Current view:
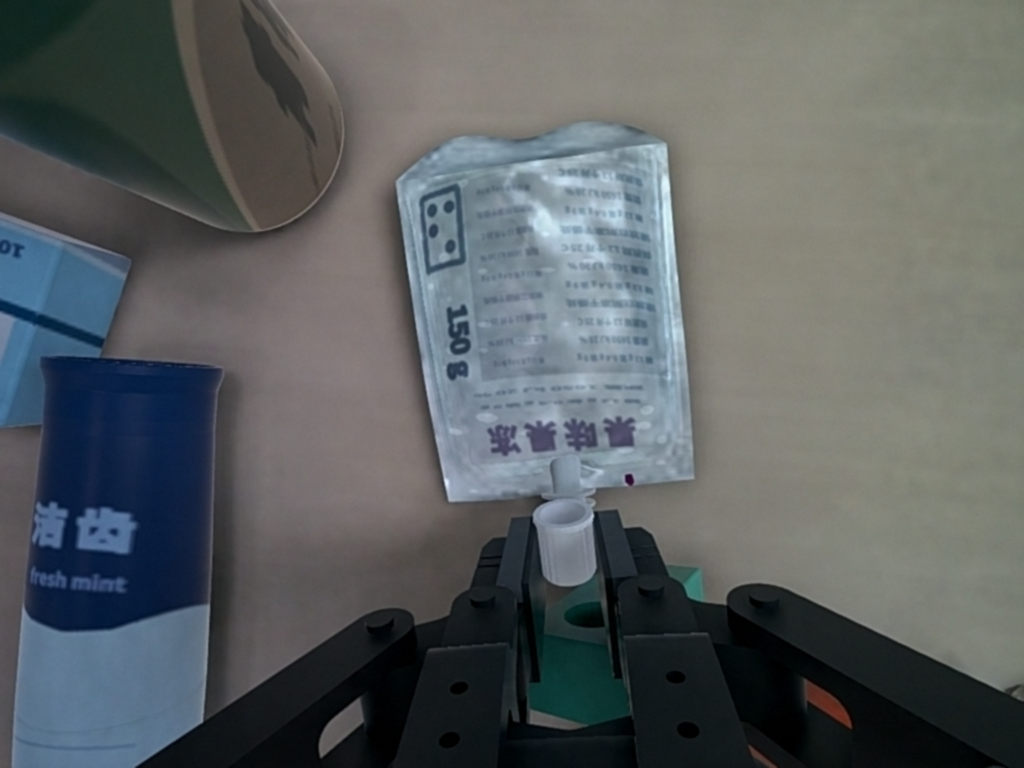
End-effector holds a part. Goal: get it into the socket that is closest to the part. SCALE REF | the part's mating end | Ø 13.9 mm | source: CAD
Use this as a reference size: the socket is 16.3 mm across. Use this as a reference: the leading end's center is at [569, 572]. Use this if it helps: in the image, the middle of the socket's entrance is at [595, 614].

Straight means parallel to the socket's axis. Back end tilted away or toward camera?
toward
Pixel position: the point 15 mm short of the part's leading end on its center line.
[563, 520]
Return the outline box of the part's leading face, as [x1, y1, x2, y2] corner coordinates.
[542, 557, 597, 589]
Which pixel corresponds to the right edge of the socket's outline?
[628, 611]
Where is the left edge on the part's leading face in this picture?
[542, 575]
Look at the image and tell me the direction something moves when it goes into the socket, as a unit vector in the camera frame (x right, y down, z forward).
[0.11, 0.99, 0.00]
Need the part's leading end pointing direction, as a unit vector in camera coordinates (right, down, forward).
[0.12, 0.96, 0.25]
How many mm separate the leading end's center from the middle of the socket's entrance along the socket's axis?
11.0 mm
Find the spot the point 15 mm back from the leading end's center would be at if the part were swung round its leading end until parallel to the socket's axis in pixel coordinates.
[563, 514]
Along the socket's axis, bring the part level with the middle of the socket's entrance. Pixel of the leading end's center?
[574, 615]
